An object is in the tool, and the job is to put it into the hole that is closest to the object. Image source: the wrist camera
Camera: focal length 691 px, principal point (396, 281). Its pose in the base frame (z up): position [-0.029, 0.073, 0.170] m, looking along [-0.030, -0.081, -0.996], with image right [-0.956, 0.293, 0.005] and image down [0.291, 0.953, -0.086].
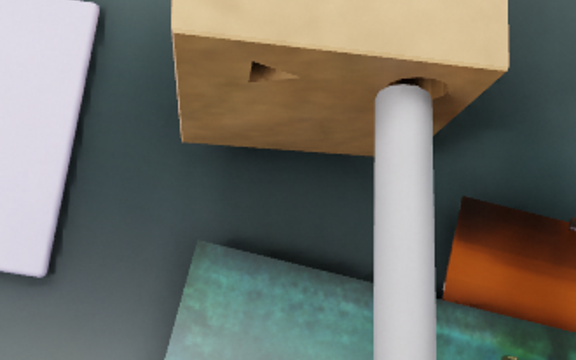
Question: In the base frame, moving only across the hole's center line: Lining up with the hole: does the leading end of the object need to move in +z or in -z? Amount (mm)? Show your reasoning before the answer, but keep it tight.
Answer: Move right ≈ 2.4 mm, along [-0.96, 0.29, 0.03]
Move away from the camera ≈ 1.8 mm, along [-0.02, 0.01, -1.00]
z: 2.4 × 0.03 + 1.8 × -1.0 = -1.7 mm
So: 1.7 mm -z
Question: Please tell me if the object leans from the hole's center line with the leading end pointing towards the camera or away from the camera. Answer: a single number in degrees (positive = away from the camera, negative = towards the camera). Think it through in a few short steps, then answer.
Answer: If it were straight, the object would be seen about 70° from end-on
It's seen about 62° from end-on
Its back end leans 70 - 62 = 8° towards the camera, so its leading end points away from the camera
So: +8
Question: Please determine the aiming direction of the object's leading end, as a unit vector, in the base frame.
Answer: [-0.29, -0.95, -0.15]
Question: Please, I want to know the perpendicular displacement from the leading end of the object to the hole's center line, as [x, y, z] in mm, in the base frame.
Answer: [-2.4, 0.7, -1.8]
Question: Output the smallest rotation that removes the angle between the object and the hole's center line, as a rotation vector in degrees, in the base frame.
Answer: [-8, 3, 0]
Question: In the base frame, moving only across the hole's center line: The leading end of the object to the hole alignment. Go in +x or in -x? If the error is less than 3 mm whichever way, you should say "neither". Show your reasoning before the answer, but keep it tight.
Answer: Move right ≈ 2.4 mm, along [-0.96, 0.29, 0.03]
Move away from the camera ≈ 1.8 mm, along [-0.02, 0.01, -1.00]
x: 2.4 × -0.96 + 1.8 × -0.02 = -2.3 mm
So: neither
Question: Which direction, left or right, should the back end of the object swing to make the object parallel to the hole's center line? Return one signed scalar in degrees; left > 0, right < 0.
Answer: 0
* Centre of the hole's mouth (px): (417, 89)
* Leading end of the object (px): (403, 96)
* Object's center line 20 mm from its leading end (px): (404, 204)
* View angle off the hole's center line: 70°
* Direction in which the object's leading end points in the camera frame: [0.00, -0.97, 0.23]
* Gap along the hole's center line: 1.9 mm
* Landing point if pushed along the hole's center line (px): (403, 85)
